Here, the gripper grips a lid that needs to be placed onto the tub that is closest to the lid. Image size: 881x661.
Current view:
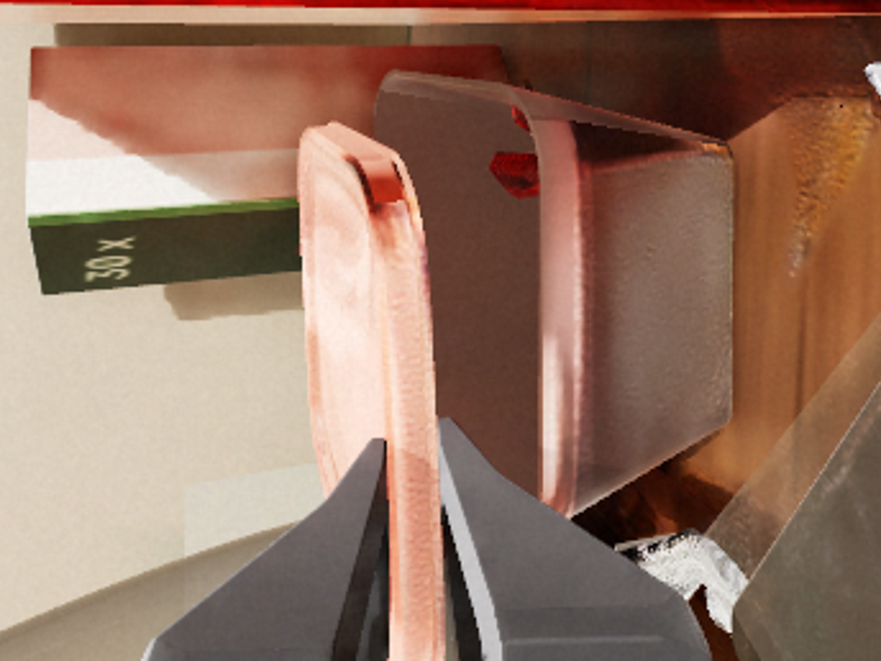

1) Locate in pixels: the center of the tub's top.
[438, 269]
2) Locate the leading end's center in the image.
[370, 348]
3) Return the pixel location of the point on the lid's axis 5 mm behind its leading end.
[350, 350]
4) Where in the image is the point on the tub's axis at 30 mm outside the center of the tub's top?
[323, 281]
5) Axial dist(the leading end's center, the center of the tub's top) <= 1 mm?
No
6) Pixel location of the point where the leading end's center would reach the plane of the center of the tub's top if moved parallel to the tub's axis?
[436, 339]
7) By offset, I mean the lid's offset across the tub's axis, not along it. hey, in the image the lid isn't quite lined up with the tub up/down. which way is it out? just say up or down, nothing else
down
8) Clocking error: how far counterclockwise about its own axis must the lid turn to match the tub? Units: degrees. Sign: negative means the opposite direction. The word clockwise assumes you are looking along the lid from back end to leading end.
-0.8
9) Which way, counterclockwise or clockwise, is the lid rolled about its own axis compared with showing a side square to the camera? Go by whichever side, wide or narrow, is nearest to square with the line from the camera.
Clockwise
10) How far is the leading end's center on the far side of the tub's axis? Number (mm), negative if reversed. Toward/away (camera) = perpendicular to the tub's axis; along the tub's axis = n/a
+7.3
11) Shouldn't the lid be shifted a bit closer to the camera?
Yes
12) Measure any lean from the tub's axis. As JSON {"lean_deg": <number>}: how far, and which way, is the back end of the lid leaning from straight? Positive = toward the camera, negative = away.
{"lean_deg": -6.6}
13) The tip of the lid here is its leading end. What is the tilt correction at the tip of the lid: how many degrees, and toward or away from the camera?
6.6° away from the camera
